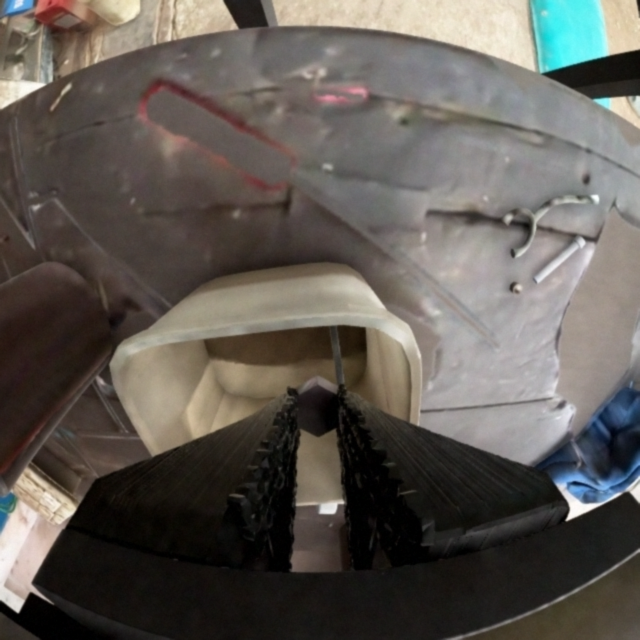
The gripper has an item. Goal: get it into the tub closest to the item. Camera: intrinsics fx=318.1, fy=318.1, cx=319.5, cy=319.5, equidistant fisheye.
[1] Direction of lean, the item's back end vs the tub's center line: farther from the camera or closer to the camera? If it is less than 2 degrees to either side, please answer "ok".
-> closer
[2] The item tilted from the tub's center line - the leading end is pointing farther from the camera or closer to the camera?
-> farther
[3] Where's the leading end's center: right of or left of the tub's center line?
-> right
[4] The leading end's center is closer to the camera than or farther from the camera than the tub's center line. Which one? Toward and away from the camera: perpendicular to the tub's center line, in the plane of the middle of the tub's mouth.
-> closer
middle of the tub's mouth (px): (267, 439)
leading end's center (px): (317, 400)
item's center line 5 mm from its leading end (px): (317, 406)
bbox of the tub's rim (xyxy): [102, 314, 413, 500]
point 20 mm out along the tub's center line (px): (262, 480)
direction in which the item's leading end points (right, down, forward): [-0.02, -0.14, 0.99]
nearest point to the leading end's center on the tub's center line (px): (266, 446)
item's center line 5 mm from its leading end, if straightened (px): (317, 410)
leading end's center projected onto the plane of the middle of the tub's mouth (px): (317, 393)
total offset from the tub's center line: 0.0307 m
